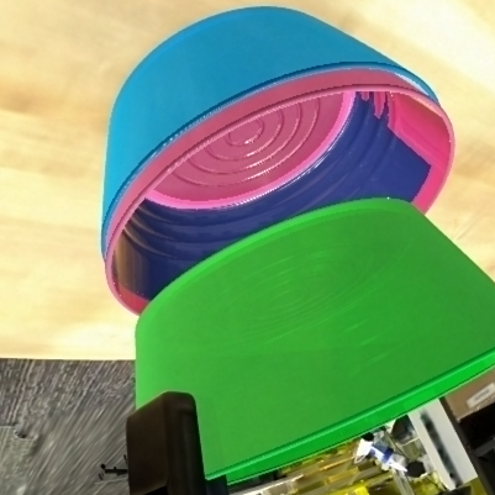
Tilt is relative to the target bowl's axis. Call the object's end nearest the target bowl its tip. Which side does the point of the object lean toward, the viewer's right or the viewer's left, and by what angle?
The viewer's right, 2°
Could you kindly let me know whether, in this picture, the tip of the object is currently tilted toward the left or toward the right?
The tip is tilted toward the right.
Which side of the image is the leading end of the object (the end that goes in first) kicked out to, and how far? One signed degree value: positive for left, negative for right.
-2°
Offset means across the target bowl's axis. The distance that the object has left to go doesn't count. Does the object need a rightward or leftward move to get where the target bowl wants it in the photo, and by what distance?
Rightward, 9.6 mm
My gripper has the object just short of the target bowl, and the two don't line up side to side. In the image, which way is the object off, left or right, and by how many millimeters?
Left, 9.6 mm
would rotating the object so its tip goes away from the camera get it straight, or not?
yes
